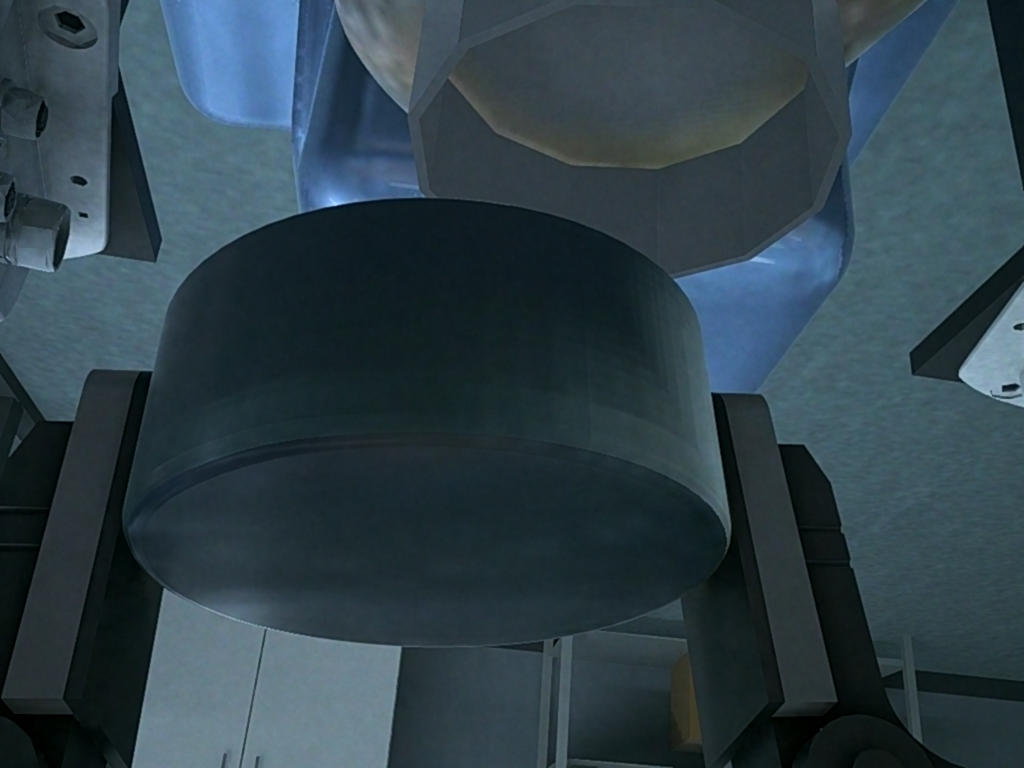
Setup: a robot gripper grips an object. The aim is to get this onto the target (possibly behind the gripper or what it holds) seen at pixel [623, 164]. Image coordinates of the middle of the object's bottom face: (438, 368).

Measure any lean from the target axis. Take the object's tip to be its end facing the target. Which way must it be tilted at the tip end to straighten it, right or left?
right
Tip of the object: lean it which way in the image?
Right
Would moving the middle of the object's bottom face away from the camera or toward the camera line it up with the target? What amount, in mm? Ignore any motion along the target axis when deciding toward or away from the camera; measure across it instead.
2.6 mm toward
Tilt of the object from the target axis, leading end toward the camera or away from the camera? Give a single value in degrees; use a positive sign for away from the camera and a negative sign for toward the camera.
3
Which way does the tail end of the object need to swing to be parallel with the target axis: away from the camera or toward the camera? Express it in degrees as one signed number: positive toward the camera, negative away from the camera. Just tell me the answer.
-3
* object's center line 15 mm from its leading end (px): (435, 487)
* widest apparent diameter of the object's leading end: 537 px
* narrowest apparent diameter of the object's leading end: 281 px
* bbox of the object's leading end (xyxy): [164, 195, 701, 478]
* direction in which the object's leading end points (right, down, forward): [-0.02, -0.87, 0.50]
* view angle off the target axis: 50°
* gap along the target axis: 29.9 mm
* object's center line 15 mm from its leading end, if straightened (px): (423, 489)
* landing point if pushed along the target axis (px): (463, 165)
